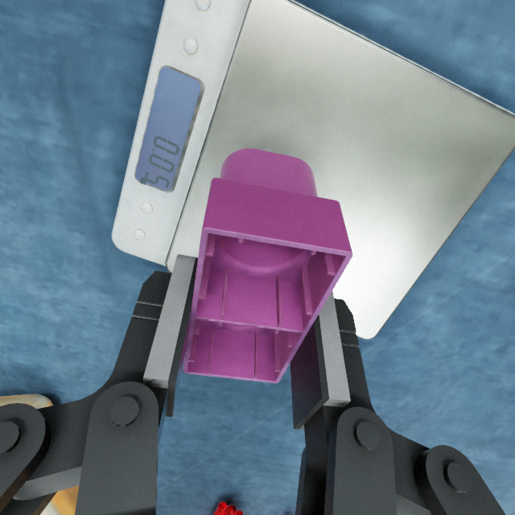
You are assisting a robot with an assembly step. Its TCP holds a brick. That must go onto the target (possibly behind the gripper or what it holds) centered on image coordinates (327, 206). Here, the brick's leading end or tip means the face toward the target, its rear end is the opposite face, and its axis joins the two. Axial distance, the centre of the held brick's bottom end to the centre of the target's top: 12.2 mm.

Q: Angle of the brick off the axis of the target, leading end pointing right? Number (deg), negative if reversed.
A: 4
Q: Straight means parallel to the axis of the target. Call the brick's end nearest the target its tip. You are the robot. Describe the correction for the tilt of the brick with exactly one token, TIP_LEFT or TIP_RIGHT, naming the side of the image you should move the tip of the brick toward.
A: TIP_LEFT
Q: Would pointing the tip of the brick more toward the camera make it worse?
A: Yes
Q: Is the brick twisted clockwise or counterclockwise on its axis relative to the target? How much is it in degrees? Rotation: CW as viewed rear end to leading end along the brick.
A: 10 degrees counterclockwise
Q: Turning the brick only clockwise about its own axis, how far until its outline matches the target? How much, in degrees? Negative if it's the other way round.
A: 10
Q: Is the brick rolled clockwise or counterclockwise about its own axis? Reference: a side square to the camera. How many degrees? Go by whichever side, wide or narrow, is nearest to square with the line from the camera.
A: 10 degrees clockwise
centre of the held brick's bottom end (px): (253, 230)
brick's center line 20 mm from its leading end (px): (251, 274)
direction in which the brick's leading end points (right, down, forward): [0.01, -0.71, 0.70]
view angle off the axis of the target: 22 degrees
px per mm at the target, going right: 2.8
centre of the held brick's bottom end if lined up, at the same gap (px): (334, 218)
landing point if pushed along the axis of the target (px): (253, 217)
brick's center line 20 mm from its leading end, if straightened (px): (251, 258)
